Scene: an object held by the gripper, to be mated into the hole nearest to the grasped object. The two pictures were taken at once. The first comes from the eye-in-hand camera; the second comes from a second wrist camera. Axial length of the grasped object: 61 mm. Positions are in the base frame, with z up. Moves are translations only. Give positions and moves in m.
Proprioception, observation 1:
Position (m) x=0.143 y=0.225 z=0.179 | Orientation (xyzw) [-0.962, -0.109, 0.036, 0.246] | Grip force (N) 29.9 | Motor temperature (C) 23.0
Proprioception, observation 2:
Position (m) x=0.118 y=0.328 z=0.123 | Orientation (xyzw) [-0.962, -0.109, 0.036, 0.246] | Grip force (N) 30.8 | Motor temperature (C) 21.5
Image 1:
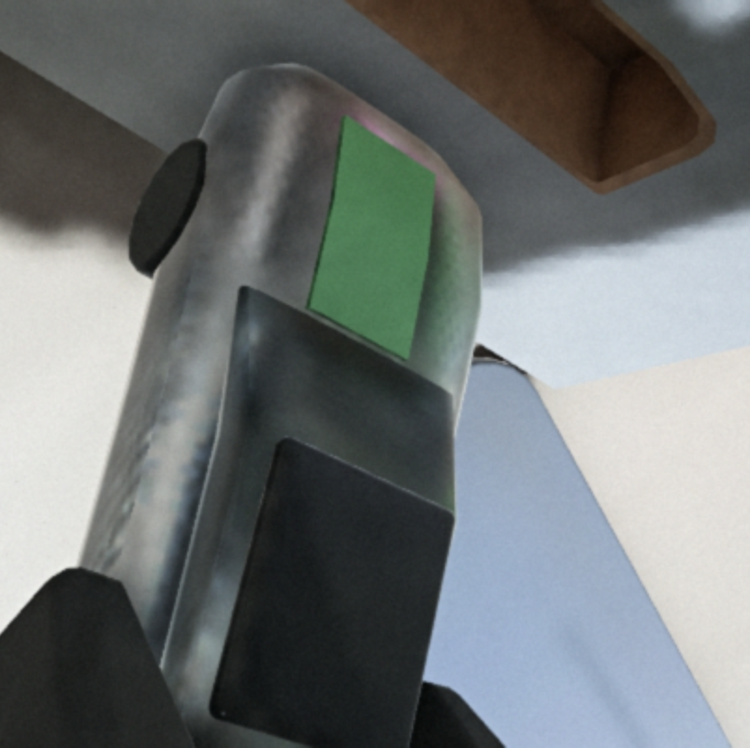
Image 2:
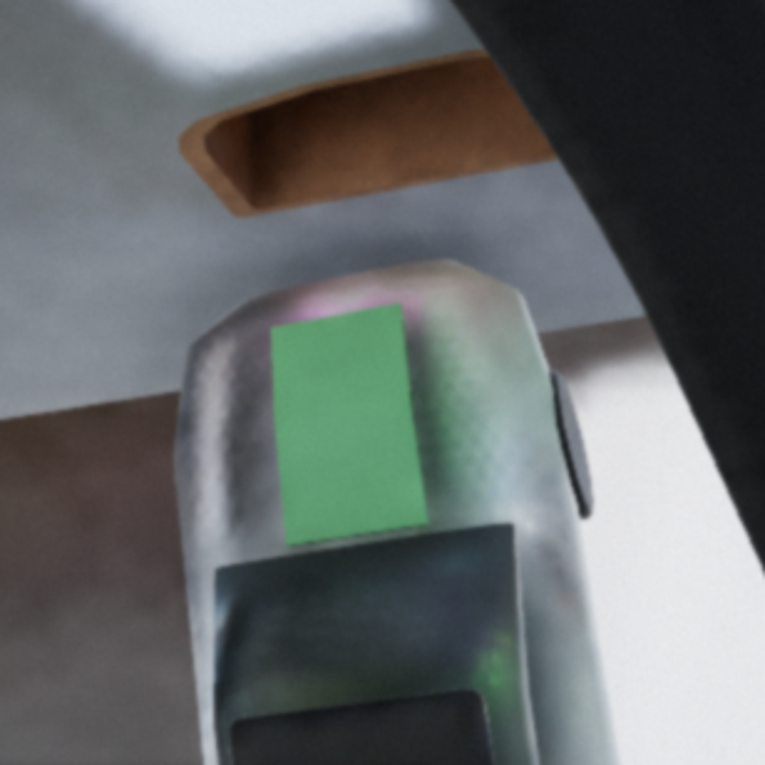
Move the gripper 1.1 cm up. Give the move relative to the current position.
x=0.000 y=0.000 z=0.011
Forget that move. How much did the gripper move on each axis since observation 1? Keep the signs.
x=-0.025 y=0.103 z=-0.056
